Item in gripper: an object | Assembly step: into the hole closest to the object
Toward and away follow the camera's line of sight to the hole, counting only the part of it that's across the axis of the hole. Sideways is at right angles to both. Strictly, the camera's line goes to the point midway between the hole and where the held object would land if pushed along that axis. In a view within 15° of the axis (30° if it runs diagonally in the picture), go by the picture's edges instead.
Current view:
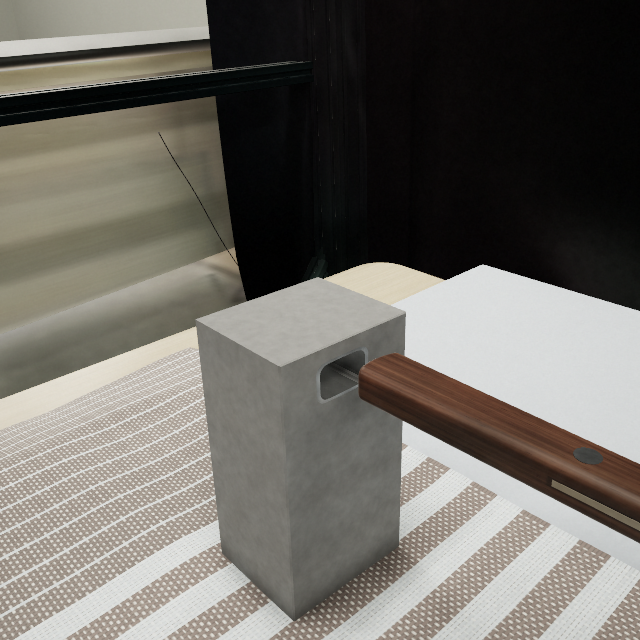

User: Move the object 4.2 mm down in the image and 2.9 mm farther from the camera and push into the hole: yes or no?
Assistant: Yes. It's already straight, so go ahead.
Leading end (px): (373, 372)
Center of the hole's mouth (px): (343, 374)
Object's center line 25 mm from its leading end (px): (447, 408)
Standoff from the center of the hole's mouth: 11.8 mm
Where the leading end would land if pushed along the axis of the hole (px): (344, 358)
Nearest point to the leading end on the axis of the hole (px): (372, 389)
